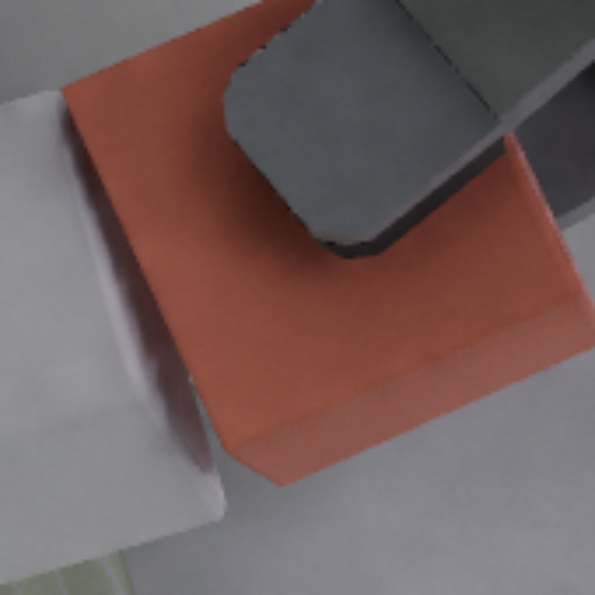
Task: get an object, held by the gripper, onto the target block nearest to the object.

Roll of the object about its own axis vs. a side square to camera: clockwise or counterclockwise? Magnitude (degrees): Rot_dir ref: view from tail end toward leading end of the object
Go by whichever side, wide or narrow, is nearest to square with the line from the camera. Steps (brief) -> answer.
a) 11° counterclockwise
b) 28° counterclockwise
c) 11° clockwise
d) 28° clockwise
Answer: Across its leading end, its midline runs from [90, 120] to [250, 474]
Square to the camera, that would run from [85, 117] to [254, 475]
So it's rolled about 11° clockwise
Answer: c
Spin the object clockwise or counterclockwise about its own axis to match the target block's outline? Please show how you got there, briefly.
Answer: Across its leading end, its midline runs from [90, 120] to [250, 474]
Matched to the target block, that would run from [104, 140] to [238, 458]
So it's rolled about 18° counterclockwise
Answer: Clockwise
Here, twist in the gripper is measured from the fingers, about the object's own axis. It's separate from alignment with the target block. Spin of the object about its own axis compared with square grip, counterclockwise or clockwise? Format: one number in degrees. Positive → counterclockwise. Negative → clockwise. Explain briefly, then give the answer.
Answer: Across its leading end, its midline runs from [90, 120] to [250, 474]
Square in the fingers, that would run from [90, 120] to [250, 474]
So it's rolled about 0°
Answer: 0
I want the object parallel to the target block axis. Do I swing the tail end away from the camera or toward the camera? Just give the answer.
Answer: Toward
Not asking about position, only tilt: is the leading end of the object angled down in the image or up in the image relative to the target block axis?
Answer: Down
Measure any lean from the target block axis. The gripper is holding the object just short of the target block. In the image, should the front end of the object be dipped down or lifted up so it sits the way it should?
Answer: up
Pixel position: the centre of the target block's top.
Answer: [146, 300]
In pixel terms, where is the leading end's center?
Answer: [170, 296]
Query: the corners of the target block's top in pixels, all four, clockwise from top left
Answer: [51, 64], [148, 230], [238, 529], [143, 379]
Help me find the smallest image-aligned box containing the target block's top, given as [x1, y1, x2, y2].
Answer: [51, 64, 238, 529]
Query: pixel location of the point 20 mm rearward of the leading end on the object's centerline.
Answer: [372, 201]
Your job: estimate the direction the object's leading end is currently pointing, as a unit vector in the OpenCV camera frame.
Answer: [-0.90, 0.43, 0.00]
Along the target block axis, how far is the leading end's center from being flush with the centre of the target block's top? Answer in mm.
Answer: 1.9 mm
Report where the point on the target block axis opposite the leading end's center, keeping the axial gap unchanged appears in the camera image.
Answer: [166, 293]
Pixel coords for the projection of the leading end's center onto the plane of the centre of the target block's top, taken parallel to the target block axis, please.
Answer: [149, 303]
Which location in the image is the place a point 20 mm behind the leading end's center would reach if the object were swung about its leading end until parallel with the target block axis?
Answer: [379, 219]
